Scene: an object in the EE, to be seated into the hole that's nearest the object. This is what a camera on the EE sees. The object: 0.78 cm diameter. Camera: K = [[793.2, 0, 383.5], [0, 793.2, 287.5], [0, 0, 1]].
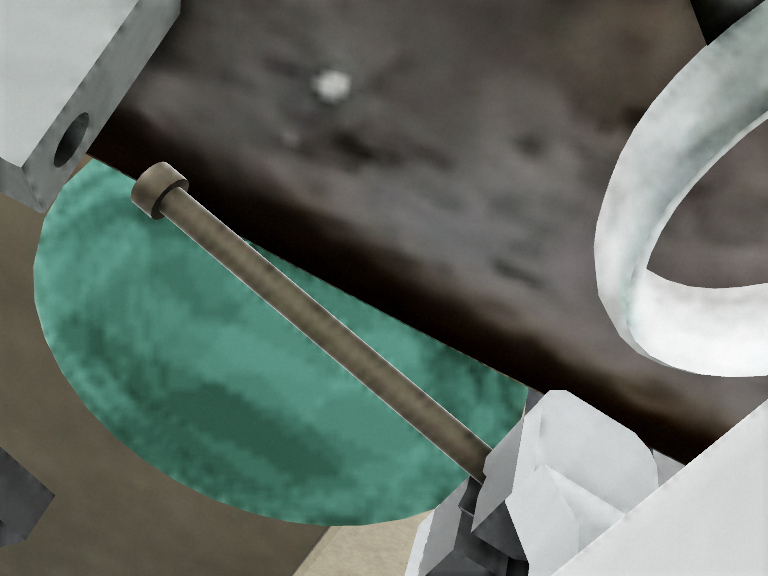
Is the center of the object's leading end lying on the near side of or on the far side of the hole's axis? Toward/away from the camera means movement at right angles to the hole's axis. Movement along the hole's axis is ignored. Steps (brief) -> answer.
Leading end at (149, 182), hole at (71, 140)
Gap along the axis ≈ 10.3 mm
Pushed straight in, it lands at (87, 148)
Its miss has a component of 18.0 px to the far side
Scale that way ≈ 1.98 px/mm
Offset = 18.0 / 1.98 = 9.1 mm
=> far side
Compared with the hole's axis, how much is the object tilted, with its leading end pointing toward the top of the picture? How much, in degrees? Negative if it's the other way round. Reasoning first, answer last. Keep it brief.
Leading end at (149, 182)
50 mm back along its center line: (402, 395)
If it were straight, that would be at (431, 338)
The difference has a component of 61.1 px toward the bottom of the picture
At about 6.57 px/mm, that's 61.1 / 6.57 = 9.3 mm
Its back end leans asin(9.3 / 50) = 11° that way, so its leading end points toward the top of the picture
=> 11
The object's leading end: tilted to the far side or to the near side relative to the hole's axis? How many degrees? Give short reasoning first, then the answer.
If it were straight, the object would be seen about 80° from end-on
It's seen about 66° from end-on
Its back end leans 80 - 66 = 14° to the near side, so its leading end points to the far side
=> far side, 14 deg
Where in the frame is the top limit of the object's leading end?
(166, 162)
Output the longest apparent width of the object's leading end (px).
52 px
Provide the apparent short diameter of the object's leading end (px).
22 px
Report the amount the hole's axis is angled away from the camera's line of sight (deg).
74 deg
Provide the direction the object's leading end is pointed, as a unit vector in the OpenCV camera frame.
[-0.77, -0.63, 0.12]
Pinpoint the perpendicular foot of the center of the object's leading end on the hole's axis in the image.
(138, 177)
